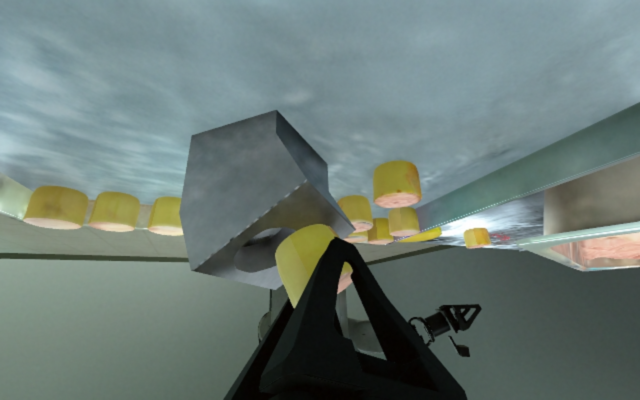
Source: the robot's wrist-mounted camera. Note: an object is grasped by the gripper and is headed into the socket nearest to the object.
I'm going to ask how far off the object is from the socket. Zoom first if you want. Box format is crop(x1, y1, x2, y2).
crop(220, 160, 420, 360)
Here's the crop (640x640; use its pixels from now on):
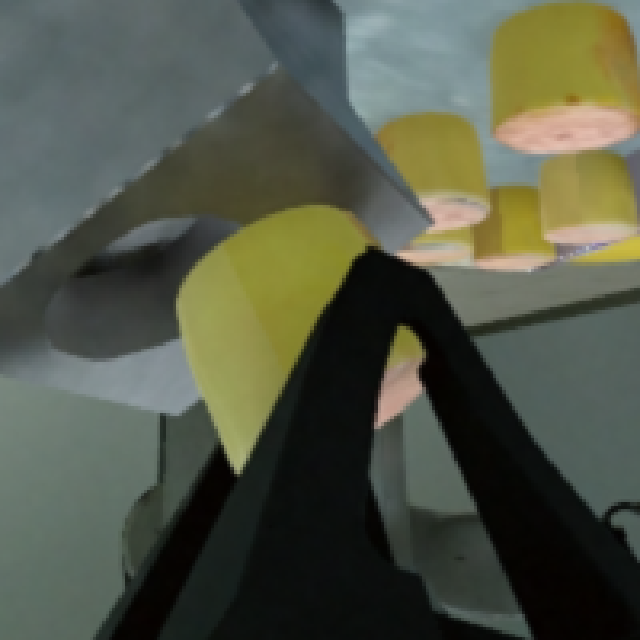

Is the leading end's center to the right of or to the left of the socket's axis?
Right

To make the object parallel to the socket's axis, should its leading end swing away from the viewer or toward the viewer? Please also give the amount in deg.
Away, 7°

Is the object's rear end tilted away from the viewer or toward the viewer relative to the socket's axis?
Away
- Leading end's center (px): (262, 256)
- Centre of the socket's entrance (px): (153, 291)
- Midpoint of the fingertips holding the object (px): (345, 317)
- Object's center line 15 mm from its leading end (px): (299, 329)
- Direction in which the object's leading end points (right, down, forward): [-0.45, -0.76, 0.48]
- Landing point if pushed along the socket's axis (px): (253, 238)
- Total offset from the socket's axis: 20.0 mm
